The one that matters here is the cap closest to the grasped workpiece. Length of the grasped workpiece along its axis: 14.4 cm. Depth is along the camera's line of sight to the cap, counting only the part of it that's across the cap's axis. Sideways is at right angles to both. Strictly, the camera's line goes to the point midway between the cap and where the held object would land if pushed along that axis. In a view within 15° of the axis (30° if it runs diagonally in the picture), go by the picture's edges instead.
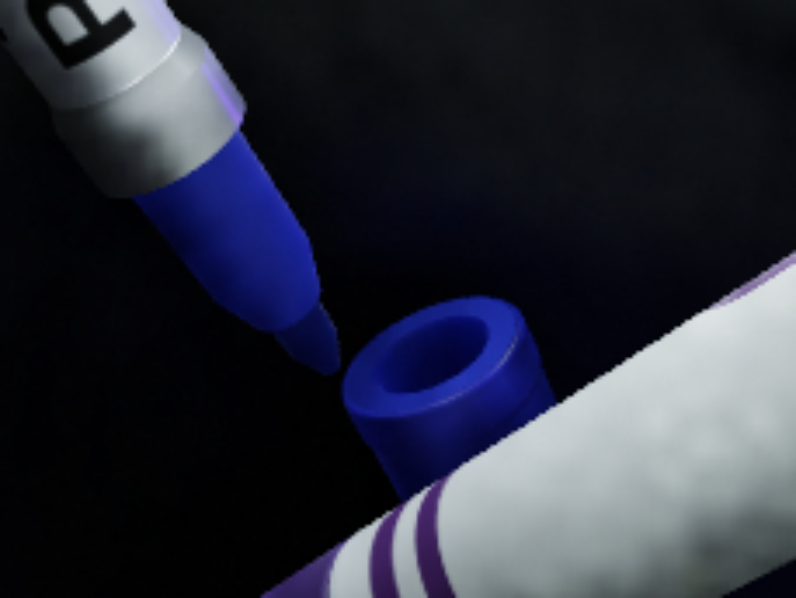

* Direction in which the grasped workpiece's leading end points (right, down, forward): [0.38, 0.72, 0.59]
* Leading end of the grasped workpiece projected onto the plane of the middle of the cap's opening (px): [349, 400]
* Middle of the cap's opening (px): [430, 353]
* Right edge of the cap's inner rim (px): [483, 325]
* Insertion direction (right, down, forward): [0.33, 0.81, 0.49]

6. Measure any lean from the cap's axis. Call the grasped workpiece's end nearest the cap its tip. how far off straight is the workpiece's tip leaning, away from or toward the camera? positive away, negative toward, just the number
+6°
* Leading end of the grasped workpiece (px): [332, 368]
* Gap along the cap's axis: 3.3 mm
